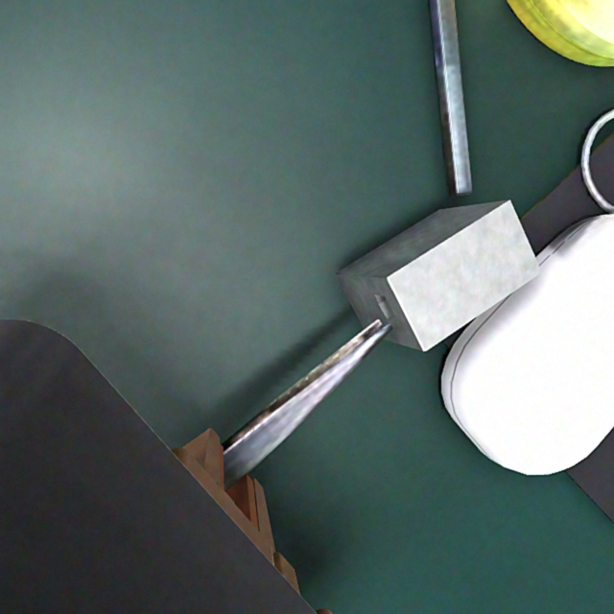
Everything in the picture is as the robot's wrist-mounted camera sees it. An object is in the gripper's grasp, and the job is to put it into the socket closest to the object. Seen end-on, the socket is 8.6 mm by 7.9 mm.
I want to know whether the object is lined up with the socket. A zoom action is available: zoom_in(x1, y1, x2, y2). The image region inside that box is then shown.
zoom_in(270, 270, 410, 410)
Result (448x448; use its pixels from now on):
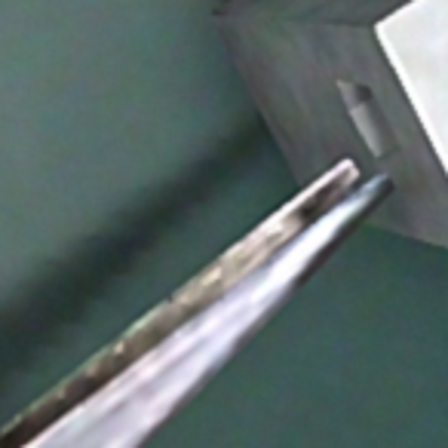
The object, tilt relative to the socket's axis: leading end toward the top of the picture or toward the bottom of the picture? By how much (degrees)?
8° up
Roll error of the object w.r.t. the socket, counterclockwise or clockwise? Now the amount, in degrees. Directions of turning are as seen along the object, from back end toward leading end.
12° clockwise
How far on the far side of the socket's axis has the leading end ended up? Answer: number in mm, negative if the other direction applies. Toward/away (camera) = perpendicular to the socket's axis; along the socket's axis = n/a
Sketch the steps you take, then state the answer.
Leading end at [370, 173], socket at [371, 122]
Gap along the axis ≈ 1.9 mm
Pushed straight in, it lands at [386, 163]
Its miss has a component of 9.7 px to the far side
Scale that way ≈ 3.58 px/mm
Offset = 9.7 / 3.58 = 2.7 mm
Answer: 2.7
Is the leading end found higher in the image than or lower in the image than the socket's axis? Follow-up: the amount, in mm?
3.9 mm lower
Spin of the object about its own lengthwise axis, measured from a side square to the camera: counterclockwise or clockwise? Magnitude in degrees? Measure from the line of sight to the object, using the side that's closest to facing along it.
33° clockwise
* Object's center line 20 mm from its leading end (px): [215, 312]
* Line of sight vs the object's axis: 72°
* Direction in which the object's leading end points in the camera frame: [0.74, -0.63, 0.24]
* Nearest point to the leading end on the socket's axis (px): [355, 132]
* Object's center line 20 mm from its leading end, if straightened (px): [196, 287]
